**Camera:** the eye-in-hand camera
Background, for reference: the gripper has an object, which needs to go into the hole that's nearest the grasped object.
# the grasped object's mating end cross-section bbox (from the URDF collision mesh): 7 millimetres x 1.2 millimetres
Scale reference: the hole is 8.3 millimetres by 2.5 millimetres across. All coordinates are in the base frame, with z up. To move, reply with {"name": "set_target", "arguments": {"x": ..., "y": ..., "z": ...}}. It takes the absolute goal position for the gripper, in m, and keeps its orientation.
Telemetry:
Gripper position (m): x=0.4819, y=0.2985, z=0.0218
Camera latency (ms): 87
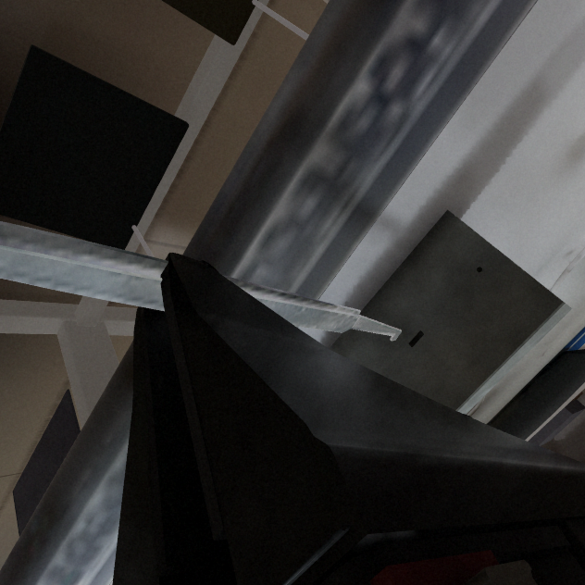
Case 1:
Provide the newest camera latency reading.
87 ms

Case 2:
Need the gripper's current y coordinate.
0.2985

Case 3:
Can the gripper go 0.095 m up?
{"name": "set_target", "arguments": {"x": 0.4819, "y": 0.2985, "z": 0.1168}}
